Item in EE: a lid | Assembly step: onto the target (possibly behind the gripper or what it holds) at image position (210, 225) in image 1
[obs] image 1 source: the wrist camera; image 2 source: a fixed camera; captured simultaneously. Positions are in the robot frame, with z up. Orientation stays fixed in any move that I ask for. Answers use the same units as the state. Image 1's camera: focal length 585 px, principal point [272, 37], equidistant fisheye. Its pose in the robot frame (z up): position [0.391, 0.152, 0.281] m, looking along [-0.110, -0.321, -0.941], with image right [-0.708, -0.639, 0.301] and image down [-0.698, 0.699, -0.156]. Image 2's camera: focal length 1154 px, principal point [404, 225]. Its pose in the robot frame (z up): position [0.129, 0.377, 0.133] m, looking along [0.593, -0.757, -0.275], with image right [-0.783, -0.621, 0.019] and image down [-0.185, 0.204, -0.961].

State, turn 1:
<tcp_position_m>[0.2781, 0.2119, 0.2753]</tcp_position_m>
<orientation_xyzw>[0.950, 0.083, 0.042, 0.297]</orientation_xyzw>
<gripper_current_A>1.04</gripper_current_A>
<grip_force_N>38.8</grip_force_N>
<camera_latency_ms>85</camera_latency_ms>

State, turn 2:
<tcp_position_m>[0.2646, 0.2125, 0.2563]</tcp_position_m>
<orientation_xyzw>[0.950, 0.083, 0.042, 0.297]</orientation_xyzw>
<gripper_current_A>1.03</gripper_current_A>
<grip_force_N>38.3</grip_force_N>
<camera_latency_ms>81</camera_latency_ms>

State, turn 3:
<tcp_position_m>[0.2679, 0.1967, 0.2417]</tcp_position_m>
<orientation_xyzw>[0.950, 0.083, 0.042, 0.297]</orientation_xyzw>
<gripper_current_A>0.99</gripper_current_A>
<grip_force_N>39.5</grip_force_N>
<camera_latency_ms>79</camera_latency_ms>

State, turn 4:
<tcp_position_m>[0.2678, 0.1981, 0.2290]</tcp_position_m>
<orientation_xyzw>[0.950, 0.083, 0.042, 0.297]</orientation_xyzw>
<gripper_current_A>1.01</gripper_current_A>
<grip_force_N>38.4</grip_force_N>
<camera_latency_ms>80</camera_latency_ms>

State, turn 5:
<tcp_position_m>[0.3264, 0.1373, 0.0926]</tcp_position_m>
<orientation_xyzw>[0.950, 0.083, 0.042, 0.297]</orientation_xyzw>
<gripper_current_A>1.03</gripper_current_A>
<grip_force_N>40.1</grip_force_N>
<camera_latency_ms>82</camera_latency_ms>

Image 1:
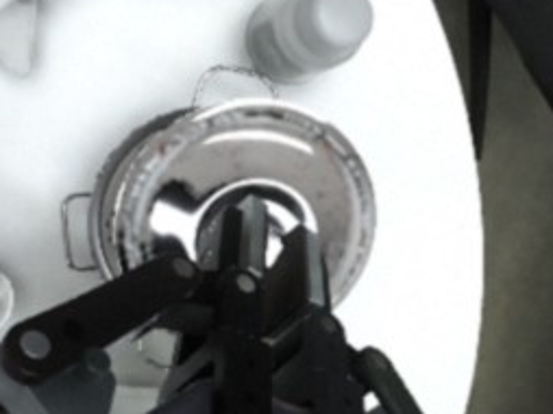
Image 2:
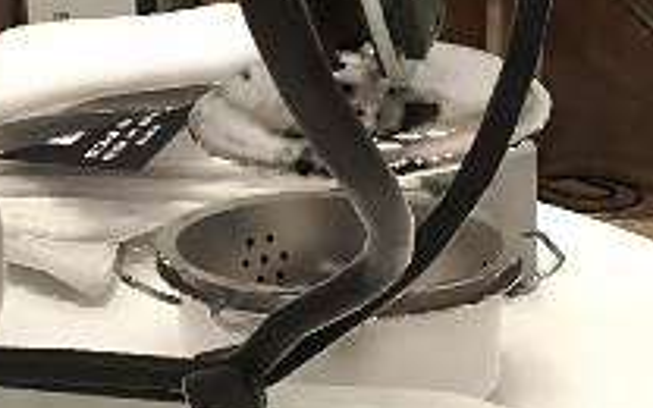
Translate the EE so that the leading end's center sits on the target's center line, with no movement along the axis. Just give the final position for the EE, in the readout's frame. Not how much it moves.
[0.3300, 0.1448, 0.0926]
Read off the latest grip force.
40.1 N
